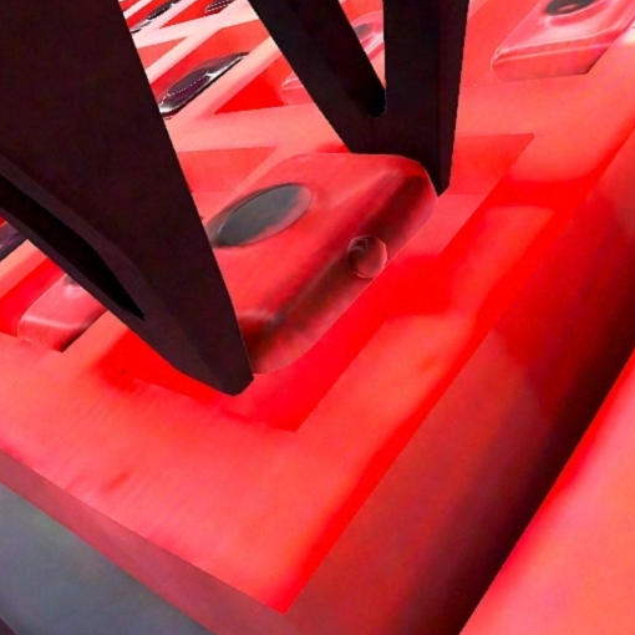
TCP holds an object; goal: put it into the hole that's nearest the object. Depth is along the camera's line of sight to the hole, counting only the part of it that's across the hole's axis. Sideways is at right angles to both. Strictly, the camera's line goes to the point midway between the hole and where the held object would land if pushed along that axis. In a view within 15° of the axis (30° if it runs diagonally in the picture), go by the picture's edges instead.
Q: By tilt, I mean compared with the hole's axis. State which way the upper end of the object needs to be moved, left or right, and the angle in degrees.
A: Left, 5 degrees
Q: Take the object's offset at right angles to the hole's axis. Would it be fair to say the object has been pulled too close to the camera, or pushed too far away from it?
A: pulled
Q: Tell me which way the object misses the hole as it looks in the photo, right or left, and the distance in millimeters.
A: Left, 5.2 millimeters
